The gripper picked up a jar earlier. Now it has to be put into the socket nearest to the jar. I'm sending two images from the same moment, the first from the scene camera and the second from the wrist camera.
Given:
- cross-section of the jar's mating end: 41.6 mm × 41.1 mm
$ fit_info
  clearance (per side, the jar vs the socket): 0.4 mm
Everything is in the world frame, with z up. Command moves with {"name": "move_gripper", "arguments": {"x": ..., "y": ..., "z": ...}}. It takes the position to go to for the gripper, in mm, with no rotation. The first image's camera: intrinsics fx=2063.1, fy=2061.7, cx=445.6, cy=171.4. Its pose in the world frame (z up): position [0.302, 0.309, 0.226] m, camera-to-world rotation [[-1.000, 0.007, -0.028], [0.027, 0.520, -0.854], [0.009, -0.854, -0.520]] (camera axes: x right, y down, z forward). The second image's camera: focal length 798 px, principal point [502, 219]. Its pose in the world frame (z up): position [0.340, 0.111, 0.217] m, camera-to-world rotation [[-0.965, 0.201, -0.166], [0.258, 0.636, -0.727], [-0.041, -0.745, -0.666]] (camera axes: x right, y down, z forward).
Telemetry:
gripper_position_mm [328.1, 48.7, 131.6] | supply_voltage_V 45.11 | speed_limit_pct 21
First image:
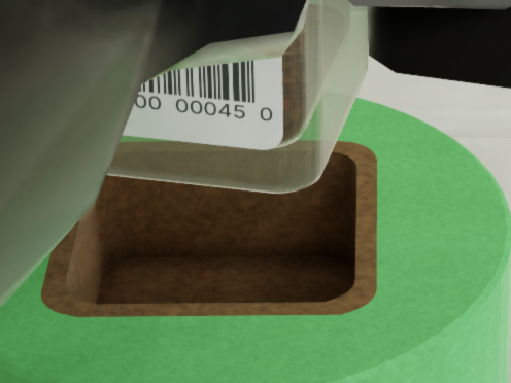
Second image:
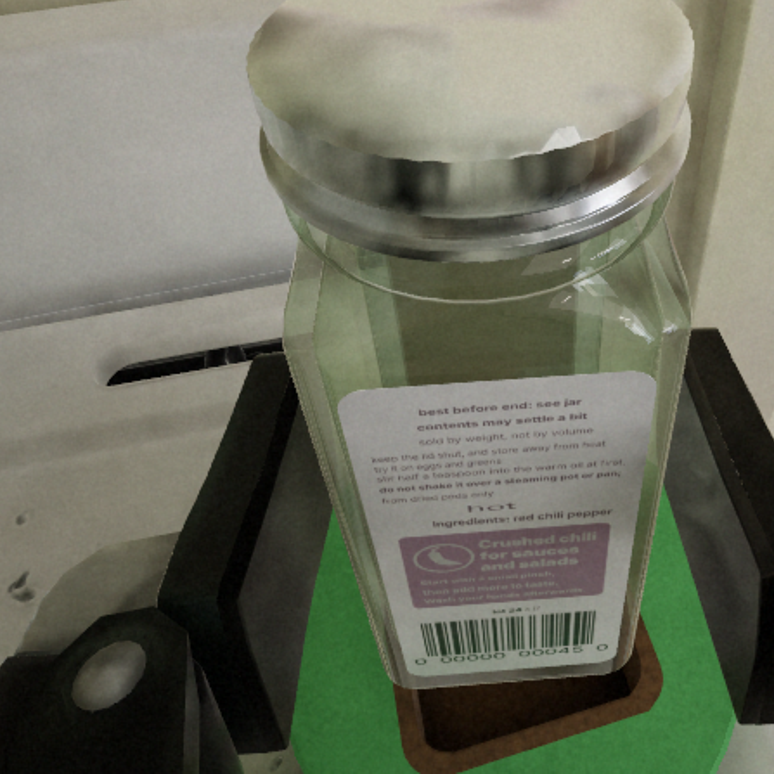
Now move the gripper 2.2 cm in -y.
{"name": "move_gripper", "arguments": {"x": 328.1, "y": 26.7, "z": 131.6}}
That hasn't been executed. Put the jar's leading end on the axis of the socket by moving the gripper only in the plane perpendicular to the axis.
{"name": "move_gripper", "arguments": {"x": 327.7, "y": 48.8, "z": 131.6}}
